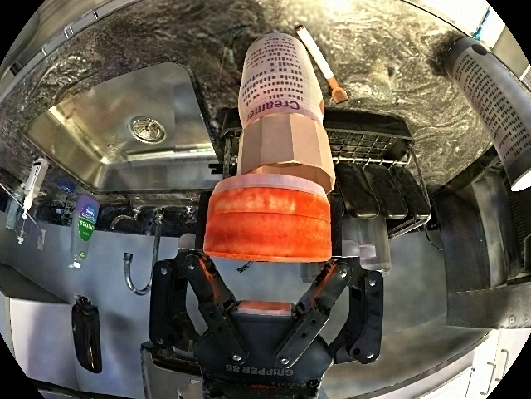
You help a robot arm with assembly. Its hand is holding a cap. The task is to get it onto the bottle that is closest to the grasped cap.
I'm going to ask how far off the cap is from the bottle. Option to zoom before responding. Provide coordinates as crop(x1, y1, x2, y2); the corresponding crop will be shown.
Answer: crop(110, 10, 390, 290)
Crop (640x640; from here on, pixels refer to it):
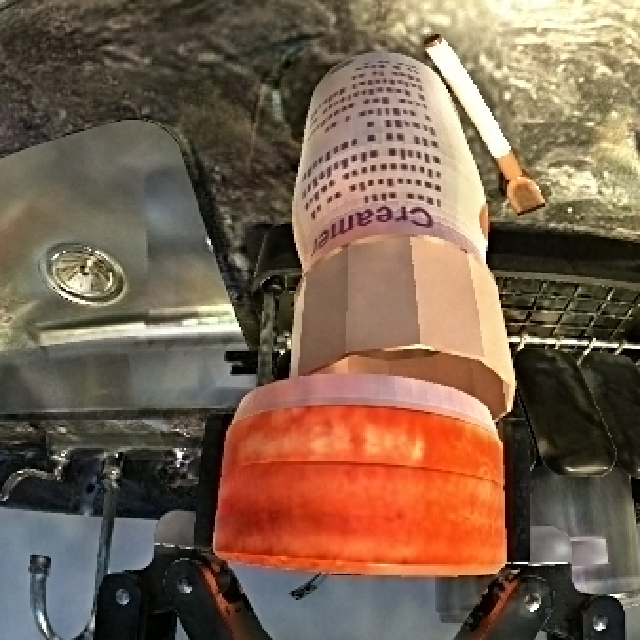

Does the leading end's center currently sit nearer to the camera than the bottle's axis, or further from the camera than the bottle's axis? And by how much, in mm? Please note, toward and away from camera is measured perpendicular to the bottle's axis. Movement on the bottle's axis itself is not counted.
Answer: Nearer, 7 mm

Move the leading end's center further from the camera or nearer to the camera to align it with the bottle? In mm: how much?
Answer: Further, 7 mm

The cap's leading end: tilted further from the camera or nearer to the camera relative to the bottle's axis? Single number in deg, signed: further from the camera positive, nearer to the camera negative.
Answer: -8

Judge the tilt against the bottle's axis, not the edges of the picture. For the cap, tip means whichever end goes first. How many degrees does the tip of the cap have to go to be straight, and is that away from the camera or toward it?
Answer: 8°, away from the camera

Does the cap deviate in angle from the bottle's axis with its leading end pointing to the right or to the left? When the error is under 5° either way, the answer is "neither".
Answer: neither
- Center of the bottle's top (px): [402, 407]
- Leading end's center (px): [365, 420]
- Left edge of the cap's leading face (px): [243, 416]
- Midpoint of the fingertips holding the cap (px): [366, 399]
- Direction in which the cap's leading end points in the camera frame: [0.05, -0.97, 0.25]
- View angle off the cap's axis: 74°
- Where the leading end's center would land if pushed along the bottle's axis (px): [365, 396]
